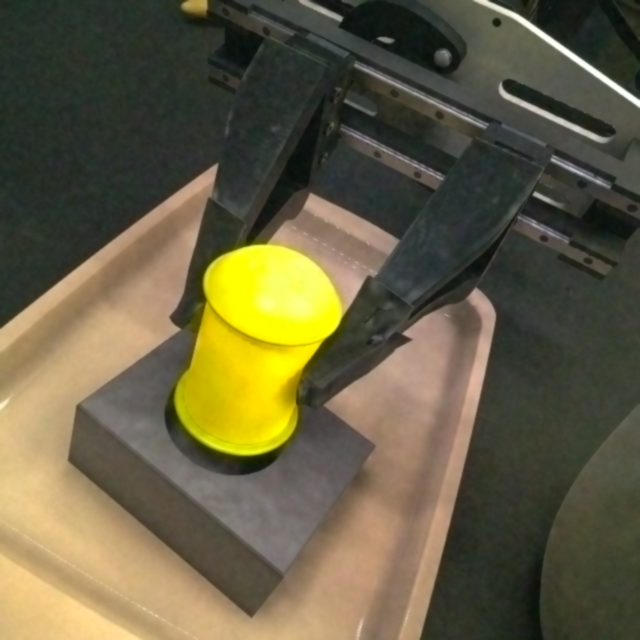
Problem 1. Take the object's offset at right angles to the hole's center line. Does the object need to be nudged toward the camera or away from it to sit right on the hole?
Toward it
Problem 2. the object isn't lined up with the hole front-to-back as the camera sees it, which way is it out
back, away from the camera
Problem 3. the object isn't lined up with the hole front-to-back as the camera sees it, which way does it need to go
forward, toward the camera
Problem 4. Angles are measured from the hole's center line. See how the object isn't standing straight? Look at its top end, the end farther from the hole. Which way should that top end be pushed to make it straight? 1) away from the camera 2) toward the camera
2
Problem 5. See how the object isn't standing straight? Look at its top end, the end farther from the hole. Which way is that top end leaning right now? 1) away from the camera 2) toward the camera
1
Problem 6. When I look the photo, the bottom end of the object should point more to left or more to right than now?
left
